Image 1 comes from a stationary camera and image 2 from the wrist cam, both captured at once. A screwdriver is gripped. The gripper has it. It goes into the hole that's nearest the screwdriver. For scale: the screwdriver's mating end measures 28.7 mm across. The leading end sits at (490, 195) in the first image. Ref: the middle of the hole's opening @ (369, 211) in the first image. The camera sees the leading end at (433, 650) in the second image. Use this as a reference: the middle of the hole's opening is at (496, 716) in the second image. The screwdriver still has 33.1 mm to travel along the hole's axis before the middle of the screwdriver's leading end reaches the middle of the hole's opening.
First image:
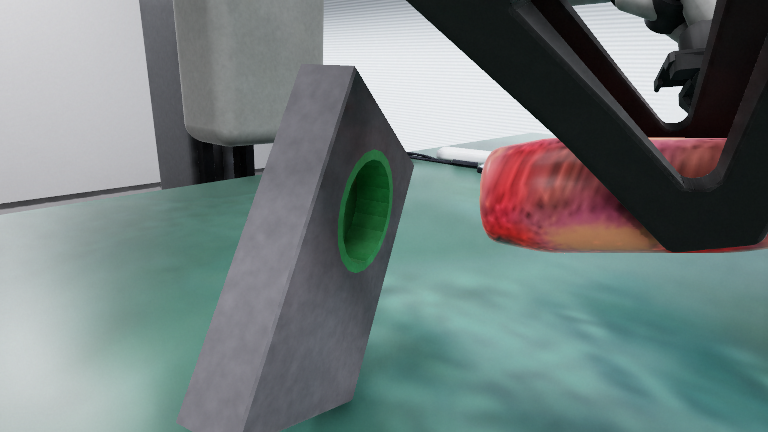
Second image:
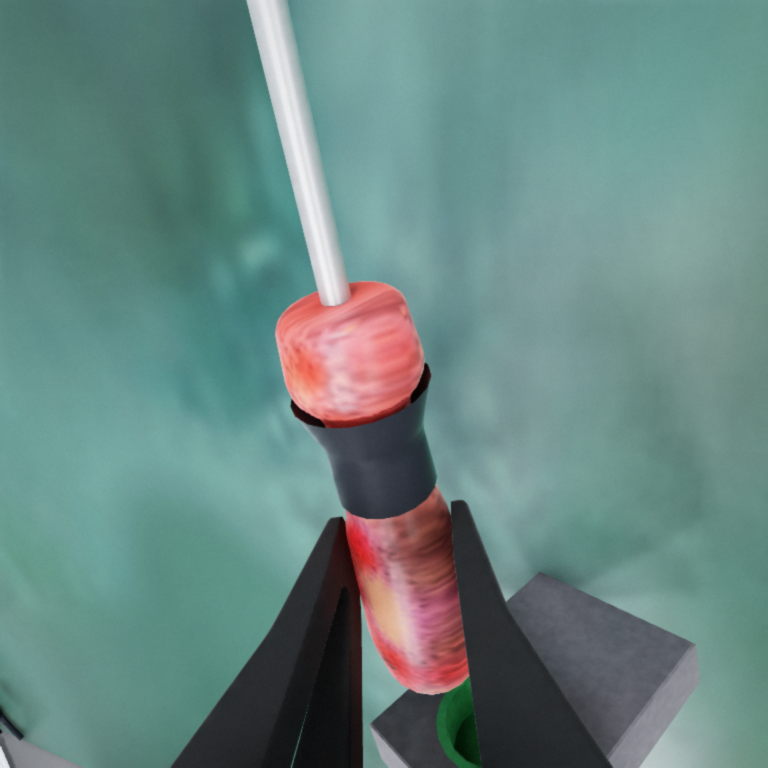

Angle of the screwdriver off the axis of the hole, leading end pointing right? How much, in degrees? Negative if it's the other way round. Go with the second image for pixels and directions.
-1
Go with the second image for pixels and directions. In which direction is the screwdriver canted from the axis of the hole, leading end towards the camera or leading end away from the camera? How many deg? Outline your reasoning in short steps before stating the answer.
If it were straight, the screwdriver would be seen about 46° from end-on
It's seen about 34° from end-on
Its back end leans 46 - 34 = 12° towards the camera, so its leading end points away from the camera
Answer: away, 12 deg
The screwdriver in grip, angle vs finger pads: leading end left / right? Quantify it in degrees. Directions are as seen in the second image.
left, 1 deg
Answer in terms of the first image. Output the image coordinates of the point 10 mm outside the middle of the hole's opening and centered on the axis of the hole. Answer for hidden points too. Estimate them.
(400, 217)
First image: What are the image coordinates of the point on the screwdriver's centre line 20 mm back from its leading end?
(568, 195)
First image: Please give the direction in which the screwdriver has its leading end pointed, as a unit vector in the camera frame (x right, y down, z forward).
[-0.86, -0.03, 0.52]
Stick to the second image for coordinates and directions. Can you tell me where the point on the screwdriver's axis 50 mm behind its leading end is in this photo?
(397, 521)
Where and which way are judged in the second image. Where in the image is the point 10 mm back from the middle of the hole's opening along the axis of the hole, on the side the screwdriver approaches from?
(489, 691)
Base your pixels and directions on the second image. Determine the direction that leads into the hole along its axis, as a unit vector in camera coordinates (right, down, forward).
[0.26, 0.92, 0.29]
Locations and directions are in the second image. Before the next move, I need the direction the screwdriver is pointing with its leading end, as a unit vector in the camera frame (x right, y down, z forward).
[0.21, 0.85, 0.49]
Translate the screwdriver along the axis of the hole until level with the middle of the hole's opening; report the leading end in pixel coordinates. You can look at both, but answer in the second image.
(459, 737)
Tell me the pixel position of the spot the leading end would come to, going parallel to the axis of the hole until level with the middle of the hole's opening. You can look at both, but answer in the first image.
(383, 179)
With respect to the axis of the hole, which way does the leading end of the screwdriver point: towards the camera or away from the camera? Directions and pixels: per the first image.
away
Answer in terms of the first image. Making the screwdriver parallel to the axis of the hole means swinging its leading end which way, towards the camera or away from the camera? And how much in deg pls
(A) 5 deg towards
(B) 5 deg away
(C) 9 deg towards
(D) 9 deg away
C
